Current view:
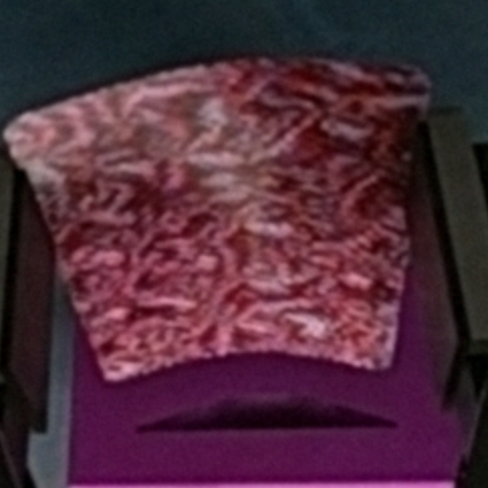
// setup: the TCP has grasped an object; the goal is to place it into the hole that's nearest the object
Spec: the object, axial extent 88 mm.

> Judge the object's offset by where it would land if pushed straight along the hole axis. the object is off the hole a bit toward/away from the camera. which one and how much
toward, 3 mm
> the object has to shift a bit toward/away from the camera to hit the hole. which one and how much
away, 3 mm
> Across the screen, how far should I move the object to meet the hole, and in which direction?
4 mm to the right
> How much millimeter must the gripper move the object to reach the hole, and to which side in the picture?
4 mm to the right
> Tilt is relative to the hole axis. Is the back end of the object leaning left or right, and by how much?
Left, 4°
